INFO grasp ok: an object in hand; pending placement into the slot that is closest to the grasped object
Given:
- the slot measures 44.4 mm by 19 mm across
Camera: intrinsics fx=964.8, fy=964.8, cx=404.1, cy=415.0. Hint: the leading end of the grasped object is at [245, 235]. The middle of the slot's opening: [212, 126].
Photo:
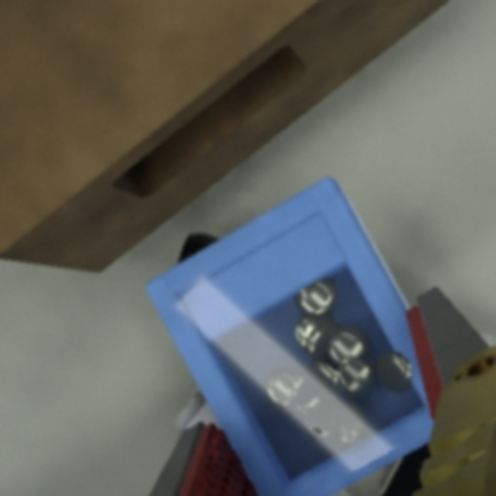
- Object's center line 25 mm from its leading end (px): [305, 343]
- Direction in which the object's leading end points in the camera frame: [-0.48, -0.88, 0.02]
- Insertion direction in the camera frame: [-0.57, -0.82, 0.01]
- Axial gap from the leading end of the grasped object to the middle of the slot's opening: 22.1 mm
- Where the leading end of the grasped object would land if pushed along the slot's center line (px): [182, 145]
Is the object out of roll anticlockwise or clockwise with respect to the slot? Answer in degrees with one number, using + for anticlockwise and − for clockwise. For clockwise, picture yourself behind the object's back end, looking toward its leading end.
-3
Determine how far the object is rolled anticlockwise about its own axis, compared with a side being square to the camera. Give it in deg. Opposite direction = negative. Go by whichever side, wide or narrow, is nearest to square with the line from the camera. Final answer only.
9
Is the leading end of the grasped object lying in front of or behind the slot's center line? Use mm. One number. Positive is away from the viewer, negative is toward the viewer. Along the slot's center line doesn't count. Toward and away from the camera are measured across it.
-0.5
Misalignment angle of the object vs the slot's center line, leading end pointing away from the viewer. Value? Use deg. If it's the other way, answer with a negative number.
1
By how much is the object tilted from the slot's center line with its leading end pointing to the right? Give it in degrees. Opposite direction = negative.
6
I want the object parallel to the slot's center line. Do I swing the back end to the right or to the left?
Right
